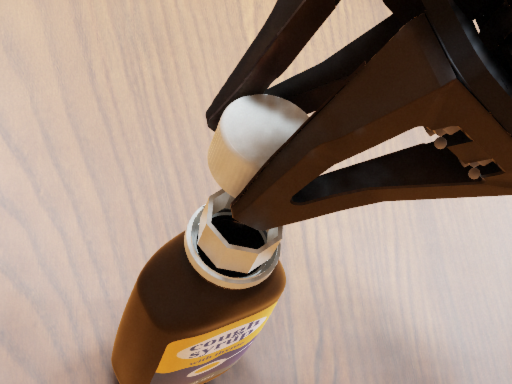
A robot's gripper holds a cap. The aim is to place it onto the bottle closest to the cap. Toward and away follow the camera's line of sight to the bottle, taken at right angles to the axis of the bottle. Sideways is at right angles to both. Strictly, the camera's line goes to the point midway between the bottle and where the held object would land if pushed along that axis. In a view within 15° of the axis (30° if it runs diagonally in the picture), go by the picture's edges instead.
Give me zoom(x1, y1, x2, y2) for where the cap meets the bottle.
zoom(130, 50, 390, 310)
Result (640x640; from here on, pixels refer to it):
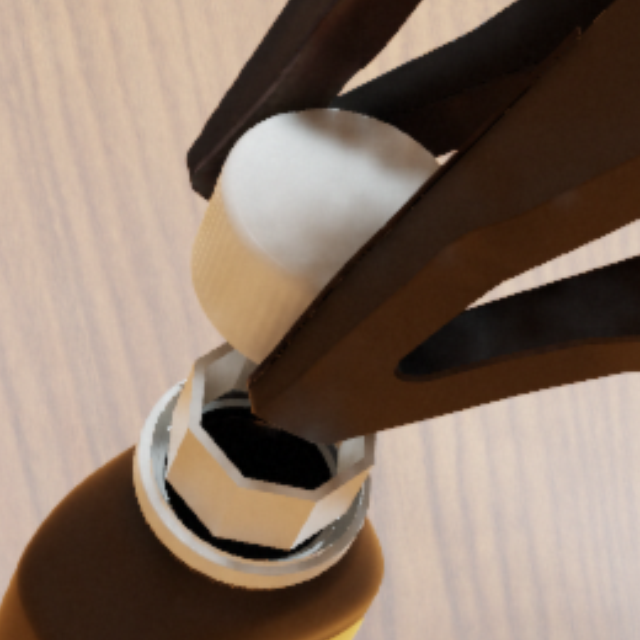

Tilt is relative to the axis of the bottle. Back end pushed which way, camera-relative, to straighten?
Toward the camera.

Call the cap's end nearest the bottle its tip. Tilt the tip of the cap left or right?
Left

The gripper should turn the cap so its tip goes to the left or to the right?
So the tip goes to the left.

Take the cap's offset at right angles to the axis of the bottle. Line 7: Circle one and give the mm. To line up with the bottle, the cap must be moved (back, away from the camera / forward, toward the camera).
Forward, toward the camera, 11.8 mm

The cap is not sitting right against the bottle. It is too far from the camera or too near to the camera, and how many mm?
Too far from the camera, by 11.8 mm.
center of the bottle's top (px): (284, 412)
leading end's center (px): (312, 282)
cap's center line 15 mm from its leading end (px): (346, 203)
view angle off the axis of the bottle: 34 degrees

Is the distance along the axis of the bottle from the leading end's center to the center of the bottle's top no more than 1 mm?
no
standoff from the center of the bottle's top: 9.7 mm
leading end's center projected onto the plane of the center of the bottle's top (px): (291, 326)
